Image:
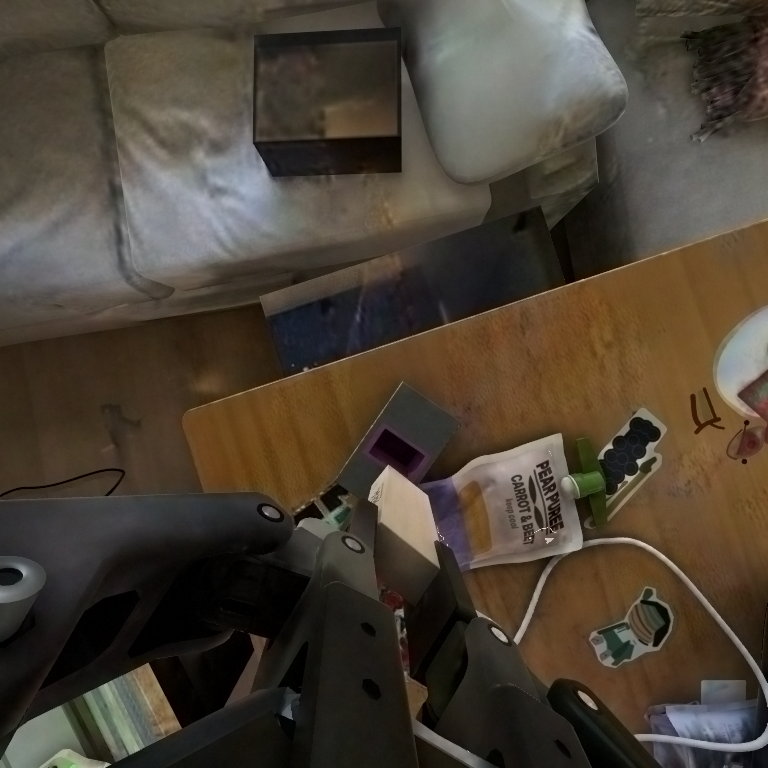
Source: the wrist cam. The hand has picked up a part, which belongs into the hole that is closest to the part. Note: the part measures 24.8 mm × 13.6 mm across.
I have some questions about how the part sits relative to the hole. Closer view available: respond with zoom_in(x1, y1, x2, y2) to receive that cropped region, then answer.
zoom_in(280, 380, 520, 620)
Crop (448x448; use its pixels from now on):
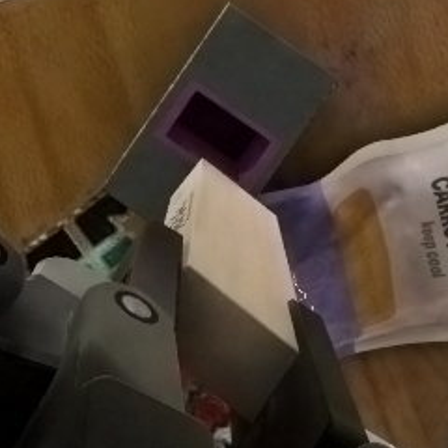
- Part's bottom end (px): (223, 206)
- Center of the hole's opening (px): (217, 138)
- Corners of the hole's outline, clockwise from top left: (196, 89), (271, 141), (239, 187), (164, 135)
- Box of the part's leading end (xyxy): [170, 157, 277, 256]
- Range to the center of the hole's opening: 22.7 cm
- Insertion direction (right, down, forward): [0.03, 0.00, 1.00]

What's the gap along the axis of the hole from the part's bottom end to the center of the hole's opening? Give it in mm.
Can't tell exactly when looking along the axis: about 36 to 59 mm. A side view would settle it.
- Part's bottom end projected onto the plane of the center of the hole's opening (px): (222, 170)
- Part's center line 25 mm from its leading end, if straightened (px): (224, 238)

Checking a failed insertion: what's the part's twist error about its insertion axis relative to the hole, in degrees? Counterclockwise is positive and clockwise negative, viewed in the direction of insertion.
-3.6°

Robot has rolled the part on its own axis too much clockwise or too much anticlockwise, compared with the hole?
clockwise

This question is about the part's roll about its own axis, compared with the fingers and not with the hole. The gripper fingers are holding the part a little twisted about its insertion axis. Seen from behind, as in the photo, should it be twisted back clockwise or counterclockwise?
Counterclockwise

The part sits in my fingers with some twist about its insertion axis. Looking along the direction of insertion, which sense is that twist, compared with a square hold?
Clockwise

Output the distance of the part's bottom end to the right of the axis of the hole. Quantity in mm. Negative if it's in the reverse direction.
+1

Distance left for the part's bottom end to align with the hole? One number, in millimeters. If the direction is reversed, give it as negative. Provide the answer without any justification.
+1

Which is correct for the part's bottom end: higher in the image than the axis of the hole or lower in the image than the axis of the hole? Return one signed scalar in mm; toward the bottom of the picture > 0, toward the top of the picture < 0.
+10

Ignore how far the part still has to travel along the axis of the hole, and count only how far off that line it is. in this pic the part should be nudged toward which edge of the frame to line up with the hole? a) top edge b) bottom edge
a
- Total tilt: 0.6°
